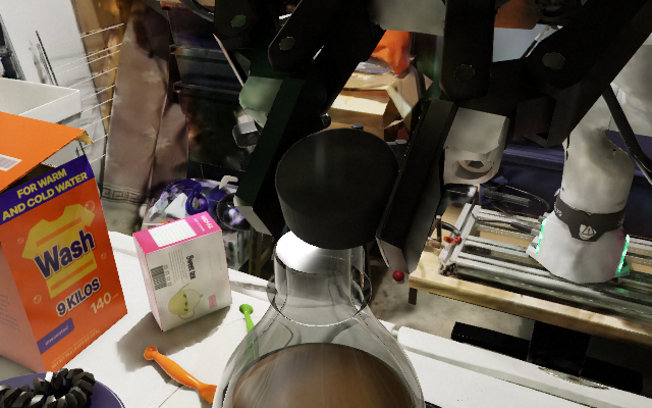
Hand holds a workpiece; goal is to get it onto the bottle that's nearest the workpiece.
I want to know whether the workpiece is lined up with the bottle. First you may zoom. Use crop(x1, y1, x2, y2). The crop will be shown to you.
crop(200, 50, 470, 320)
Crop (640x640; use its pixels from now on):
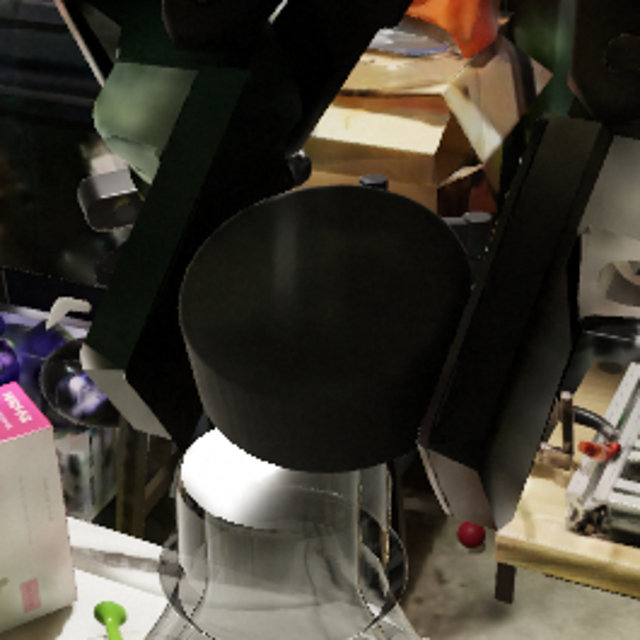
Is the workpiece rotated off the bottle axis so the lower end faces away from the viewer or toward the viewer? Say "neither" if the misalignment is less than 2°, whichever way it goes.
away
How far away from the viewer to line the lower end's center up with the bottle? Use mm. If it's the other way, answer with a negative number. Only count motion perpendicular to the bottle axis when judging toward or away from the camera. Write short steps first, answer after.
Lower end at (336, 360), bottle at (281, 466)
Gap along the axis ≈ 13.9 mm
Pushed straight on, it lands at (335, 469)
Its miss has a component of 3.4 px toward the viewer
Scale that way ≈ 4.89 px/mm
Offset = 3.4 / 4.89 = 0.7 mm
Answer: 0.7
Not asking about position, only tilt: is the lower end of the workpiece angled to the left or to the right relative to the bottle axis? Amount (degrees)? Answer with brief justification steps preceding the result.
Lower end at (336, 360)
10 mm back along its center line: (325, 296)
If it were straight, that would be at (337, 276)
The difference has a component of 12.1 px to the left
At about 9.75 px/mm, that's 12.1 / 9.75 = 1.2 mm
Its top leans asin(1.2 / 10) = 7° that way, so its lower end points to the right
Answer: 7° right
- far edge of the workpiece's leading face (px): (328, 262)
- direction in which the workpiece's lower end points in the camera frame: [0.13, 0.65, 0.75]
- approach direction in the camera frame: [0.01, 0.88, 0.48]
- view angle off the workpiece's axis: 42°
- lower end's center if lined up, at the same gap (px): (280, 357)
